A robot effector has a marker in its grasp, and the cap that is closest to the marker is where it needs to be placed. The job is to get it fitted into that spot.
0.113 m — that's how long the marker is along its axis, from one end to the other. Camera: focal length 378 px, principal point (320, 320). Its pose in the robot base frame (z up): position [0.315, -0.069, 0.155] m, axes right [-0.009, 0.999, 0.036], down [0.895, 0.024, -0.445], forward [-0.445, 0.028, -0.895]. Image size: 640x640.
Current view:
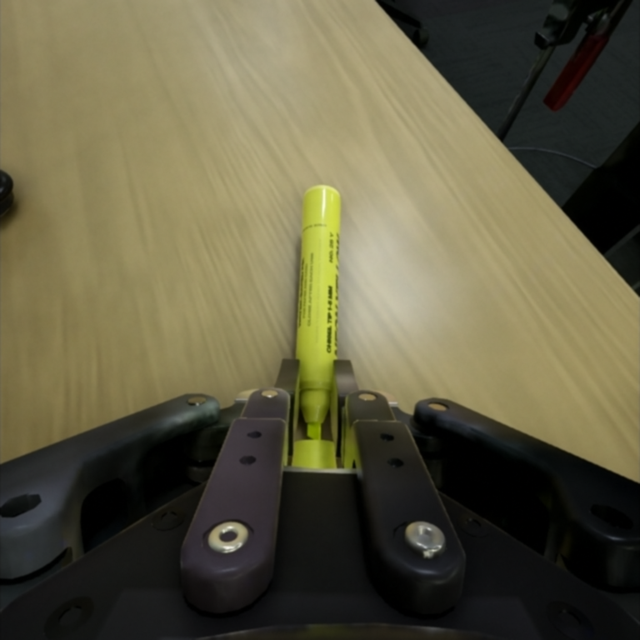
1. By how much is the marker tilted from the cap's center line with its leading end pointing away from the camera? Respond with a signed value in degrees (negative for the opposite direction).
7
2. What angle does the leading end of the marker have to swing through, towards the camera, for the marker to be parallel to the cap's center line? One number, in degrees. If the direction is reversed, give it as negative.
7
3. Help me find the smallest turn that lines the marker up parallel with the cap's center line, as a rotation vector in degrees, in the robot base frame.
[0, -7, 1]
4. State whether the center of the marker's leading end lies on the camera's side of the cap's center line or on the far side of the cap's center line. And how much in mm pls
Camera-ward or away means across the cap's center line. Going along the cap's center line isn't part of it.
Unclear from this view: somewhere between 2 mm to the far side and 12 mm to the far side. A closer look or another angle would help.
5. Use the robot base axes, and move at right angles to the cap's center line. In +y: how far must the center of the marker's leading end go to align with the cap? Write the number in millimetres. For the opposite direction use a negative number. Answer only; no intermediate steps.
-1
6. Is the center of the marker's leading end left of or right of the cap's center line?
right
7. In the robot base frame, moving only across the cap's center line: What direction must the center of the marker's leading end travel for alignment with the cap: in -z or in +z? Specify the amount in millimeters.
Can't tell exactly from this view: somewhere between 1 mm +z and 11 mm +z. I'd look again from closer, or from another side.
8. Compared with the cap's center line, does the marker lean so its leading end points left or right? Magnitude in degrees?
1° left
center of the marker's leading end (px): (316, 442)
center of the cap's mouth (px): (314, 443)
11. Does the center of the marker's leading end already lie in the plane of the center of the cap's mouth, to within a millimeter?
yes
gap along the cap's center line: 1 mm
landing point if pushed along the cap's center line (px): (316, 445)
